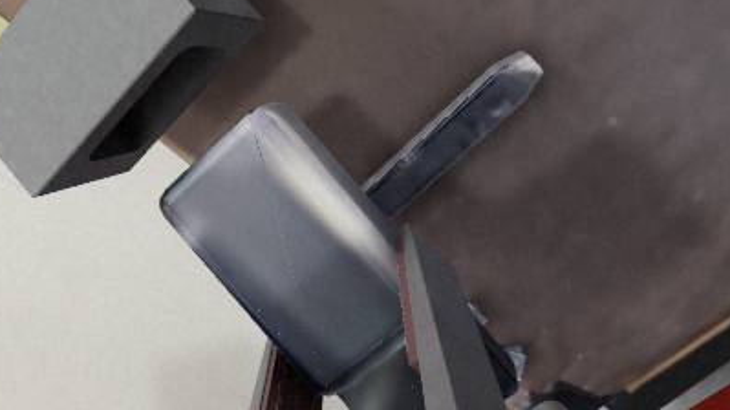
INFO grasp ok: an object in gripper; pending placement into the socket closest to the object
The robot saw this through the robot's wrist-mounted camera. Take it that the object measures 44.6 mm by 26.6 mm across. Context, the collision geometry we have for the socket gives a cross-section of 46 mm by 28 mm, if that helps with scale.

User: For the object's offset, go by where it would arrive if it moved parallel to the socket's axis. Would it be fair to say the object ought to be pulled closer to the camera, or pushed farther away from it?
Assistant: pulled
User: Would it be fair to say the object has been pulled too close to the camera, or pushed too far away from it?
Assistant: pushed
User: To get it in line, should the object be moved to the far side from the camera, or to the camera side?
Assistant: To the camera side, 3.9 mm.
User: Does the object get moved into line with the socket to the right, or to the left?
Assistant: left
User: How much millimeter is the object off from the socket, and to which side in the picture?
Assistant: 4.2 mm to the right
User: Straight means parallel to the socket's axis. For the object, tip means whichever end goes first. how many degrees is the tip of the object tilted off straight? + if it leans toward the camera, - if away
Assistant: +6°
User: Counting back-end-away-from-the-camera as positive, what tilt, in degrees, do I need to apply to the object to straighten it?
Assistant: -6 degrees
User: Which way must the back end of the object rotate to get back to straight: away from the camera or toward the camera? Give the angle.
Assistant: Toward the camera, 6°
